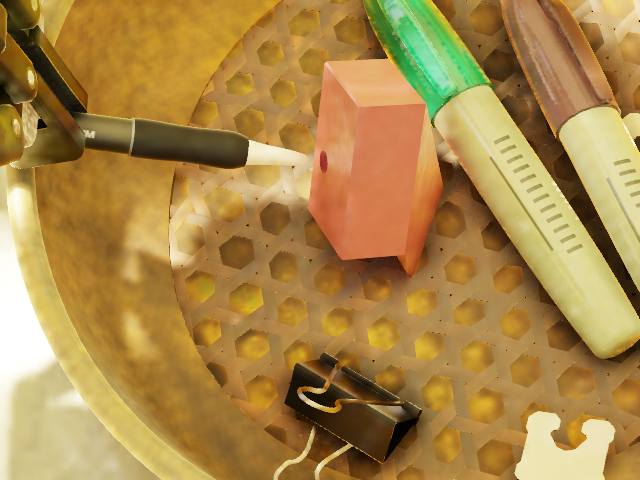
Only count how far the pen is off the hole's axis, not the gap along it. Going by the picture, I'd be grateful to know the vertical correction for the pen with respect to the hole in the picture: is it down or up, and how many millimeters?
Down, 1 mm
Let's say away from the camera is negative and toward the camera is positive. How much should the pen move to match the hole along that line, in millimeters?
+2 mm
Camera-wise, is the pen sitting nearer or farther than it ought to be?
farther
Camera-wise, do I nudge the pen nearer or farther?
nearer
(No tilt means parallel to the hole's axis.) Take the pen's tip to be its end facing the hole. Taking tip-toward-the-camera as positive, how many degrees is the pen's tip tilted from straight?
6 degrees
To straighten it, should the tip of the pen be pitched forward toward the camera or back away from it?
The tip should be pitched back away from the camera.
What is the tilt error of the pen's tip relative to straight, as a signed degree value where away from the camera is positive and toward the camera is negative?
-6°
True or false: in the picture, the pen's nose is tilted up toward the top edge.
False
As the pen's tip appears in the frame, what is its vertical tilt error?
Tip tilted down
